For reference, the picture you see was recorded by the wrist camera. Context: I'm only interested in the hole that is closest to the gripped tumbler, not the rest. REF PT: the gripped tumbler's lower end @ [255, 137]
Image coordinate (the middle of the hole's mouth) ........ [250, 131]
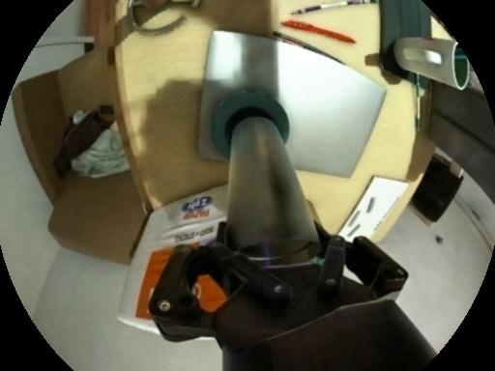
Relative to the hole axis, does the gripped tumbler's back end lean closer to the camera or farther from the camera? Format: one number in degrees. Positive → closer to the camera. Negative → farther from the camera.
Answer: -9
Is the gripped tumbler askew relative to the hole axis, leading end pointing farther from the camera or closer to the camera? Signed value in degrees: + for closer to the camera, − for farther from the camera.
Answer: 9
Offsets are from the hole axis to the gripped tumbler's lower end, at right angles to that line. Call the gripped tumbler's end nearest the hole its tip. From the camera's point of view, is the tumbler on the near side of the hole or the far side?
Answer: The far side.
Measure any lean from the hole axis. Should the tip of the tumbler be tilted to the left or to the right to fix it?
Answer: The tip should be tilted to the left.
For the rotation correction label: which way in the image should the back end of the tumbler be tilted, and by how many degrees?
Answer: Right, 3°
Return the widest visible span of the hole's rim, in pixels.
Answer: 47
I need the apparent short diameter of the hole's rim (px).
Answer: 44
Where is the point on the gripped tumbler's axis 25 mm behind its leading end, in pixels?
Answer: [257, 145]
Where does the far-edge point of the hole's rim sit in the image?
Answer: [256, 151]
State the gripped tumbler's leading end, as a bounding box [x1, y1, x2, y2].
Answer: [232, 116, 278, 155]
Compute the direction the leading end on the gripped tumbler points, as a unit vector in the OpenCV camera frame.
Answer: [-0.05, -0.72, 0.69]
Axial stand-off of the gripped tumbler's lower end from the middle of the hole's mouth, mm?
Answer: Hard to tell from this far: about 0 to 20 mm. A closer look would settle it.
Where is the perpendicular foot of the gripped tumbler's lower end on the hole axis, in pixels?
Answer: [251, 132]
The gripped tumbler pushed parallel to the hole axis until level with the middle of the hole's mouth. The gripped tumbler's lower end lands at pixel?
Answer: [255, 135]
